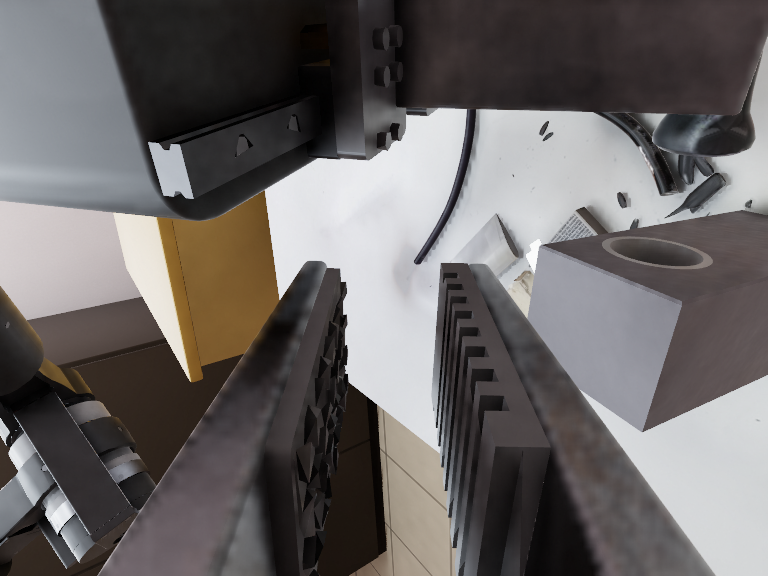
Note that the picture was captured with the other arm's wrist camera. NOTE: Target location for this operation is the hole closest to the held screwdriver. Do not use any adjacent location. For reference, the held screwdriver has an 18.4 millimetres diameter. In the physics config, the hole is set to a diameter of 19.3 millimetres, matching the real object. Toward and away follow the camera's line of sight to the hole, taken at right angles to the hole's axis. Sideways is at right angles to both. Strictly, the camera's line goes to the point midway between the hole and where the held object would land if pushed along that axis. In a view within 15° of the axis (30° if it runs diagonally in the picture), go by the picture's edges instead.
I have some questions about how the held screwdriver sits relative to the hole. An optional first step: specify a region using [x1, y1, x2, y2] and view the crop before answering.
[548, 70, 768, 290]
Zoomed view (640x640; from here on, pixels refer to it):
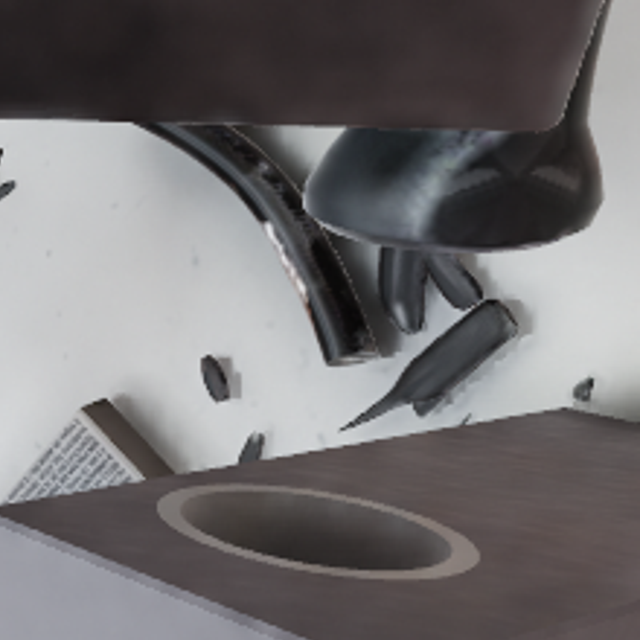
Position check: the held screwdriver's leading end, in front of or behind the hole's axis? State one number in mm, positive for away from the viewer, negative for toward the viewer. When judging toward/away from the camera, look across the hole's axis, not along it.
+3.1
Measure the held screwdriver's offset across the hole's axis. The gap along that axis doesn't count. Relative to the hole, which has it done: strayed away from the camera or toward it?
away
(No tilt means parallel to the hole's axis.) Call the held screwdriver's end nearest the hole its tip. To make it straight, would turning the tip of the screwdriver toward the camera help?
Yes
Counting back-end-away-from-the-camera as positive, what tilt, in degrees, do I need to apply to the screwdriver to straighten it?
8.4 degrees
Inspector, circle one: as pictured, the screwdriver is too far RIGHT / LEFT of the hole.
Right
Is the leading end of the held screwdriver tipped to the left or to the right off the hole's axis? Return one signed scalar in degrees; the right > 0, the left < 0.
+1.1
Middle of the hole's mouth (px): (310, 527)
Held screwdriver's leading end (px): (437, 229)
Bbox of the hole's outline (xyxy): [179, 490, 452, 571]
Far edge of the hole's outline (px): (320, 496)
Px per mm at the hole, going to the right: 14.2
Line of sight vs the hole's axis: 73.8°
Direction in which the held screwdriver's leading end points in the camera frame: [0.08, 0.86, 0.50]
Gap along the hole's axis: 23.0 mm
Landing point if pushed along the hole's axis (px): (353, 523)
